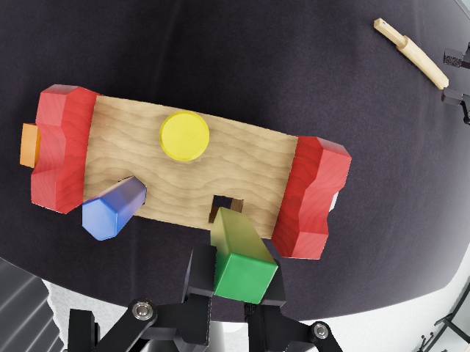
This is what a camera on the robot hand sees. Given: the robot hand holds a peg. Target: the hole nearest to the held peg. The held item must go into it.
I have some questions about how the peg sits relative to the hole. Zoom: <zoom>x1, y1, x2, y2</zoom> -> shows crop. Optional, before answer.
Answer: <zoom>160, 160, 320, 320</zoom>
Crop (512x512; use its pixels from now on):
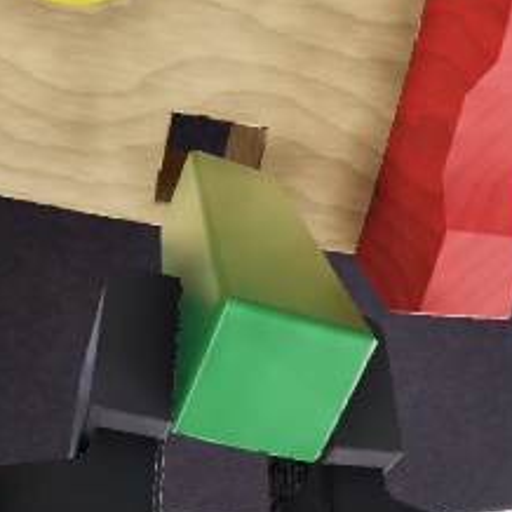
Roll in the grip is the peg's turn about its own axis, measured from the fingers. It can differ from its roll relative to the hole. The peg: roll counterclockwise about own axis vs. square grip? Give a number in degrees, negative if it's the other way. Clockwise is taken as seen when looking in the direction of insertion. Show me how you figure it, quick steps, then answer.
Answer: Across its leading end, its midline runs from (174, 190) to (263, 218)
Square in the fingers, that would run from (173, 193) to (264, 215)
So it's rolled about 5° clockwise
=> -5
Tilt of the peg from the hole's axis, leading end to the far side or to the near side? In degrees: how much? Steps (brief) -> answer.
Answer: Leading end at (219, 204)
50 mm back along its center line: (267, 368)
If it were straight, that would be at (280, 403)
The difference has a component of 36.5 px to the near side
At about 8.08 px/mm, that's 36.5 / 8.08 = 4.5 mm
Its tail end leans asin(4.5 / 50) = 5° that way, so its leading end points to the far side
=> Far side, 5°
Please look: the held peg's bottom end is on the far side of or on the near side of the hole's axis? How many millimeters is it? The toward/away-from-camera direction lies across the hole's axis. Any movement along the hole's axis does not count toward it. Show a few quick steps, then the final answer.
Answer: Leading end at (219, 204), hole at (210, 165)
Gap along the axis ≈ 5.0 mm
Pushed straight in, it lands at (215, 193)
Its miss has a component of 28.0 px to the far side
Scale that way ≈ 5.69 px/mm
Offset = 28.0 / 5.69 = 4.9 mm
=> Far side, 4.9 mm
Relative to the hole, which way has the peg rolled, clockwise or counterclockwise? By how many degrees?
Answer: Clockwise, 8°
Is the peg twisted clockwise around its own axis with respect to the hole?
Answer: Yes
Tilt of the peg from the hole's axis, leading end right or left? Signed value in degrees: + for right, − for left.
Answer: 0
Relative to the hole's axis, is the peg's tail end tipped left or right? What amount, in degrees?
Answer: 0°
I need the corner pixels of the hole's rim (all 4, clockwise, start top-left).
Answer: (172, 111), (267, 129), (245, 216), (153, 201)
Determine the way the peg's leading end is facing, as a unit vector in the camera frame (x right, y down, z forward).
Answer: [-0.11, -0.10, 0.99]
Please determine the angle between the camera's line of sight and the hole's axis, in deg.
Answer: 20°
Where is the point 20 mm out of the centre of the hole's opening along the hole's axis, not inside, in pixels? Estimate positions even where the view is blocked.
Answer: (225, 214)
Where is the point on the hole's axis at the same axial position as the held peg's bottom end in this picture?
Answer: (213, 176)
